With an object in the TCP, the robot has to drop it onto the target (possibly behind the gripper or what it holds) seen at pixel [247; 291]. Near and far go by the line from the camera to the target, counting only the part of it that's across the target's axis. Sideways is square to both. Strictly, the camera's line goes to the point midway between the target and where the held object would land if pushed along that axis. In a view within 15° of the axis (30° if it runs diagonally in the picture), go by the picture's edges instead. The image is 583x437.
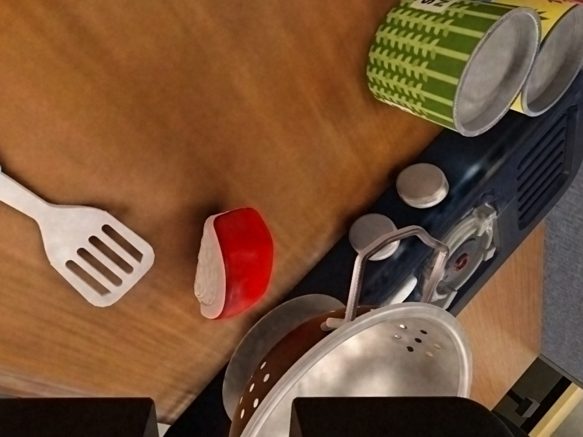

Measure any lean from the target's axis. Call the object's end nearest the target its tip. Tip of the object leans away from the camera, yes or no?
Yes
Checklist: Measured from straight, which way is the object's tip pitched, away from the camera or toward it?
The tip is pitched 13.3° away from the camera.
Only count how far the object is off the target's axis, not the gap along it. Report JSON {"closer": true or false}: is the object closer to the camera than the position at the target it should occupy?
{"closer": true}
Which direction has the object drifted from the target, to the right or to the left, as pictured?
It has drifted to the left.
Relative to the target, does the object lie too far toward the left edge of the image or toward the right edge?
It lies too far toward the left edge.
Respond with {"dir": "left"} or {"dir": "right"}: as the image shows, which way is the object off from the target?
{"dir": "left"}
